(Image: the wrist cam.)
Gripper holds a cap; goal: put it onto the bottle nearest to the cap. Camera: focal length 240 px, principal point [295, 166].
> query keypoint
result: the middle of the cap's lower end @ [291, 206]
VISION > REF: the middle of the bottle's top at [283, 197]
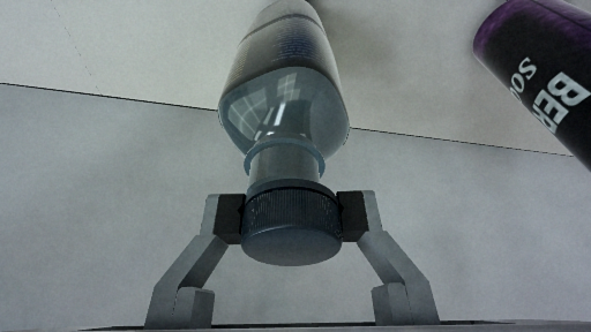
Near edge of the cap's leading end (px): [292, 178]
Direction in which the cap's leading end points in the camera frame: [-0.01, -0.76, 0.65]
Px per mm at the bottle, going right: 2.3
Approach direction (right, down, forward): [-0.01, -0.77, 0.64]
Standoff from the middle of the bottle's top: 4 mm
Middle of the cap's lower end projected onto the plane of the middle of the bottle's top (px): [291, 197]

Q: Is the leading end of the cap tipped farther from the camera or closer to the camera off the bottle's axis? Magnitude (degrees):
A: Farther, 1 deg

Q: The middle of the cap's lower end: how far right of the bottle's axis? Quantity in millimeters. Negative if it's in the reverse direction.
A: +3

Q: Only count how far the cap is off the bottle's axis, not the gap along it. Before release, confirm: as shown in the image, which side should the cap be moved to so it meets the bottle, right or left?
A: Left
